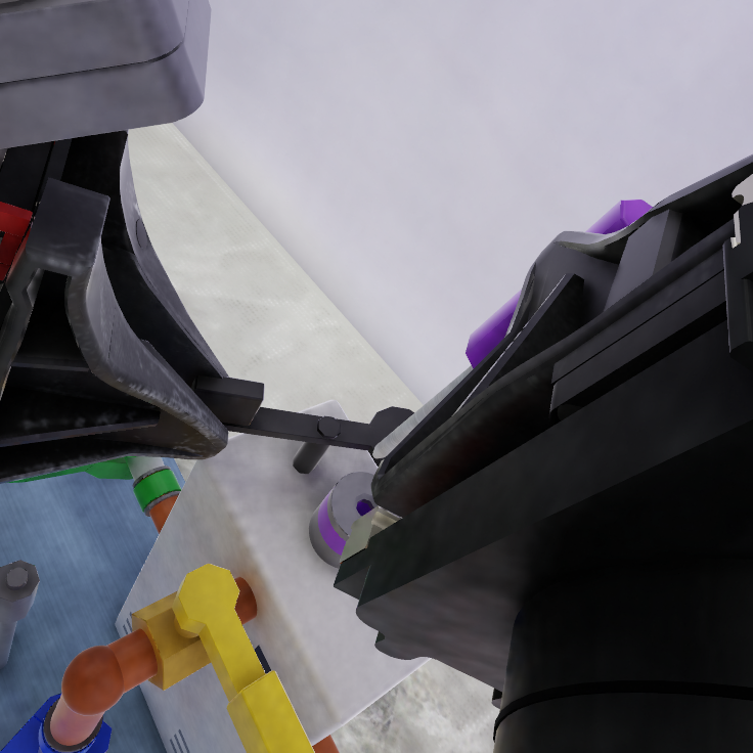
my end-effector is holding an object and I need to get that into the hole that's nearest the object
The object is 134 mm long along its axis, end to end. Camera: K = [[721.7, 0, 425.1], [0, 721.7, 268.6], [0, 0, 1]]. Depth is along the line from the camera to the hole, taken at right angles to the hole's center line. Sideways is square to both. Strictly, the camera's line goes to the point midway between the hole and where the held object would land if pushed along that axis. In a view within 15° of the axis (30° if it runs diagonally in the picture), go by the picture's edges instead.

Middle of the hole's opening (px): (366, 506)
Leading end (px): (375, 455)
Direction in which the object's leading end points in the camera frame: [-0.51, 0.55, 0.66]
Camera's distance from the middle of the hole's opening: 28.1 cm
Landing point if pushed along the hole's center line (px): (346, 490)
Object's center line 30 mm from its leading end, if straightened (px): (412, 410)

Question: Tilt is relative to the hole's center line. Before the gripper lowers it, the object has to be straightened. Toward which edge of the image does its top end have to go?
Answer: Left

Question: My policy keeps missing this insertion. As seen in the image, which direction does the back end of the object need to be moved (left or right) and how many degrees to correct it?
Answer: Left, 7 degrees
